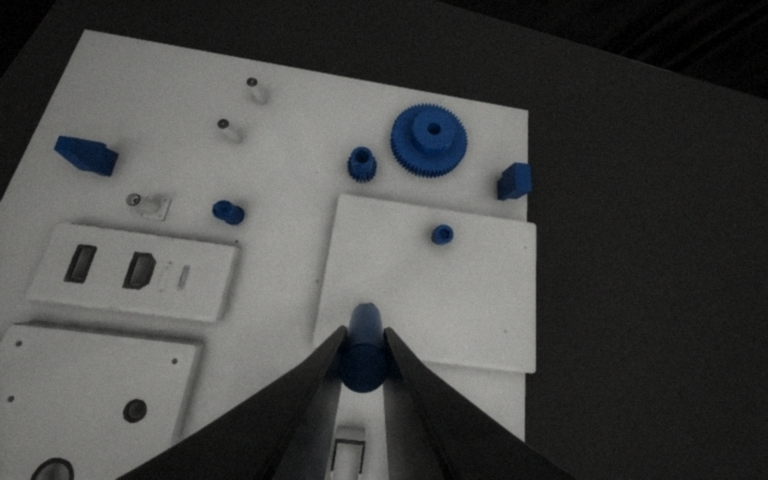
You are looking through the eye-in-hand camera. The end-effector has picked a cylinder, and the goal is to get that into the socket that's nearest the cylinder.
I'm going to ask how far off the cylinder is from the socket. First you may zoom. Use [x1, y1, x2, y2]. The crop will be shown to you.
[320, 280, 420, 380]
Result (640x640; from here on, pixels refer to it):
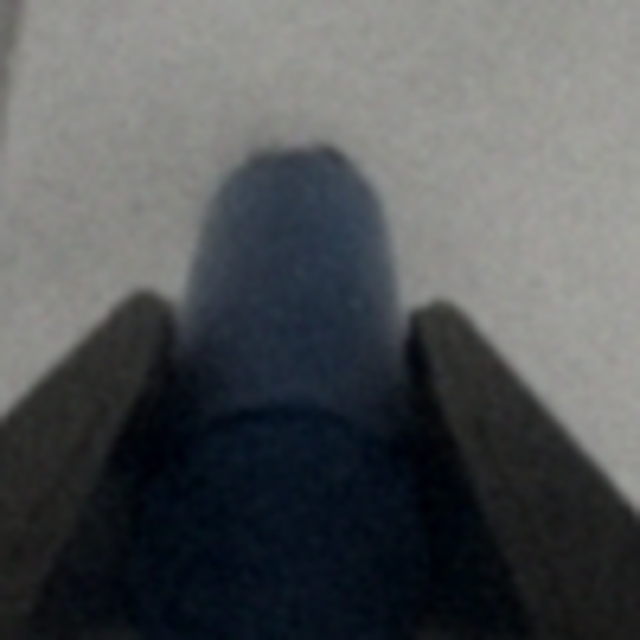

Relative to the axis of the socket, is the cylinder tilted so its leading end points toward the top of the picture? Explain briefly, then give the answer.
Leading end at (294, 243)
30 mm back along its center line: (287, 397)
If it were straight, that would be at (295, 310)
The difference has a component of 87.8 px toward the bottom of the picture
At about 16.54 px/mm, that's 87.8 / 16.54 = 5.3 mm
Its rear end leans asin(5.3 / 30) = 10° that way, so its leading end points toward the top of the picture
=> yes

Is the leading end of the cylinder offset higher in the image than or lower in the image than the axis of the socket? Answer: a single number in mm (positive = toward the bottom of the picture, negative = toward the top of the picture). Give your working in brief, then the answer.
Leading end at (294, 243), socket at (294, 223)
Gap along the axis ≈ 29.0 mm
Pushed straight in, it lands at (293, 202)
Its miss has a component of 21.2 px toward the top of the picture
Scale that way ≈ 10.06 px/mm
Offset = 21.2 / 10.06 = 2.1 mm
=> -2.1
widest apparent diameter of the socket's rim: 170 px
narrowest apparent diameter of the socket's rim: 162 px
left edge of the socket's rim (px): (212, 224)
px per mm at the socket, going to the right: 9.7
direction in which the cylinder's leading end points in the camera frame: [-0.06, 0.01, 1.00]
